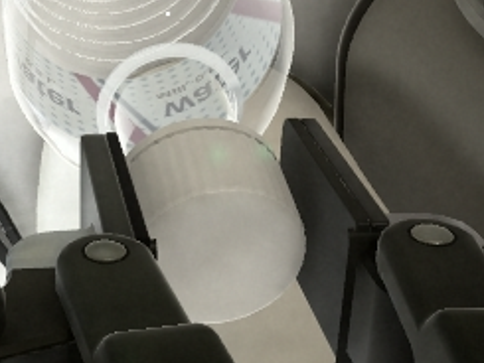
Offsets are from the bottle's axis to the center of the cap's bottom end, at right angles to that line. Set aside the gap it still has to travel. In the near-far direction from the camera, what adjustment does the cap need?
Move it farther from the camera.
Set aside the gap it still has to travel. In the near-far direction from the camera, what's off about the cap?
It's too near the camera.
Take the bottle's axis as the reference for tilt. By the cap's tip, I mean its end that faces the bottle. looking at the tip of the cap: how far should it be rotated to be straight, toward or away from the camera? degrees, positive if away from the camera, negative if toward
+5°
